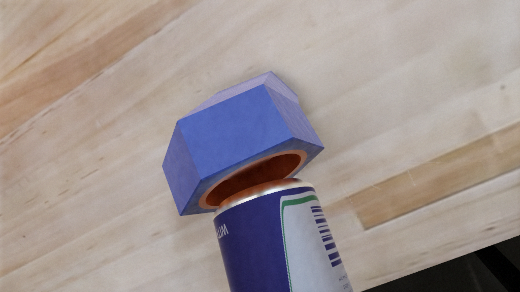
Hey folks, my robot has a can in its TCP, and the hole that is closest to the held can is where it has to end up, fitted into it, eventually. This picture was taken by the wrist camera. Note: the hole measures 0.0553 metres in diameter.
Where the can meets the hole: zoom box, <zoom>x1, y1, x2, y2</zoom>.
<zoom>130, 82, 340, 292</zoom>
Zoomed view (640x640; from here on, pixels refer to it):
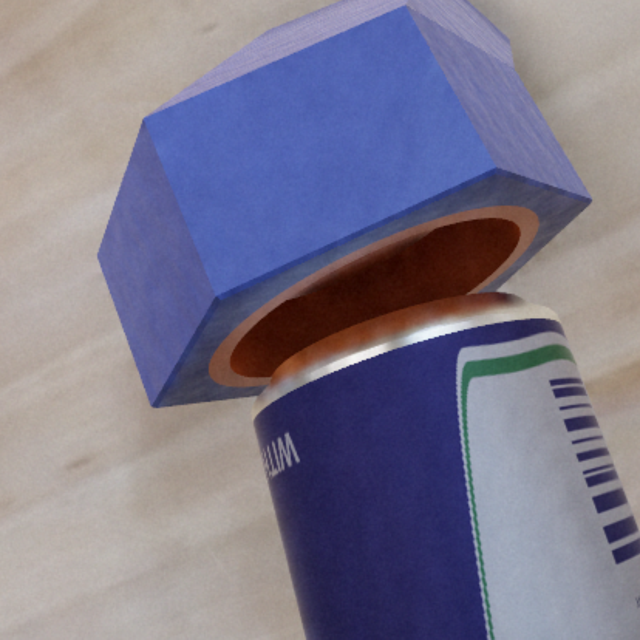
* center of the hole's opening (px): (379, 303)
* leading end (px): (398, 342)
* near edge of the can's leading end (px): (384, 311)
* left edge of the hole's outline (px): (235, 373)
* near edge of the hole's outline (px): (358, 258)
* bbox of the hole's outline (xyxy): [229, 218, 520, 377]
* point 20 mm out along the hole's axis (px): (429, 407)
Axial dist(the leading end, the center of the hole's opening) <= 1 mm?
no
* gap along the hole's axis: 8.5 mm
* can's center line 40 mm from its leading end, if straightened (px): (509, 574)
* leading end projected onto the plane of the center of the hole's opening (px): (377, 298)
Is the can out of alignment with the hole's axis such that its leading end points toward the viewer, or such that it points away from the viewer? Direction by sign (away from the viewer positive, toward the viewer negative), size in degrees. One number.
0
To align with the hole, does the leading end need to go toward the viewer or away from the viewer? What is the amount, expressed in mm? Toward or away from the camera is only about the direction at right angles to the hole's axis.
away, 3.6 mm
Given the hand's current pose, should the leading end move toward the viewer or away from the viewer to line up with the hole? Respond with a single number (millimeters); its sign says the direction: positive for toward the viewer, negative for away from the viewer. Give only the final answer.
-3.6
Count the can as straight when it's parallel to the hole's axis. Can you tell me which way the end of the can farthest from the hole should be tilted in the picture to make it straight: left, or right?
Right
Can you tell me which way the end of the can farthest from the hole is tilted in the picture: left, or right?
Left
